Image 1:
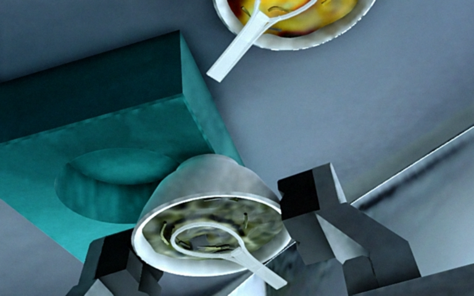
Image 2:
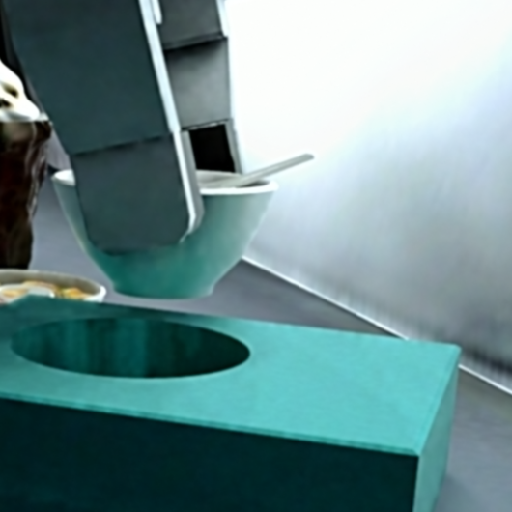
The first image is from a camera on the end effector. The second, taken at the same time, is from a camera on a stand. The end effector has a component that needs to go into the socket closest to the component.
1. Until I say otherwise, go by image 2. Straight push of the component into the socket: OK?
Not yet. Shift the component 5.4 mm to the left and 27.5 mm toward the viewer. Then push it straight in.
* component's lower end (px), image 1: [208, 174]
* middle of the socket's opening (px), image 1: [125, 189]
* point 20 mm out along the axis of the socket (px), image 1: [123, 247]
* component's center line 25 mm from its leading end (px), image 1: [215, 251]
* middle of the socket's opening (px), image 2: [130, 345]
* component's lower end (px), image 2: [162, 290]
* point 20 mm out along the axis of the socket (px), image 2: [135, 232]
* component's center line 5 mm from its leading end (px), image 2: [163, 265]
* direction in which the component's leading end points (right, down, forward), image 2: [-0.04, 0.96, 0.27]
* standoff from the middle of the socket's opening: 4.5 mm
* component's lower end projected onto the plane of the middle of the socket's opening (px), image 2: [161, 312]
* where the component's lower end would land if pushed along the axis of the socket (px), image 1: [207, 162]
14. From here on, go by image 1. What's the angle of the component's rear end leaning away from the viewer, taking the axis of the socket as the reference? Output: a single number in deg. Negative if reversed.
-2.0
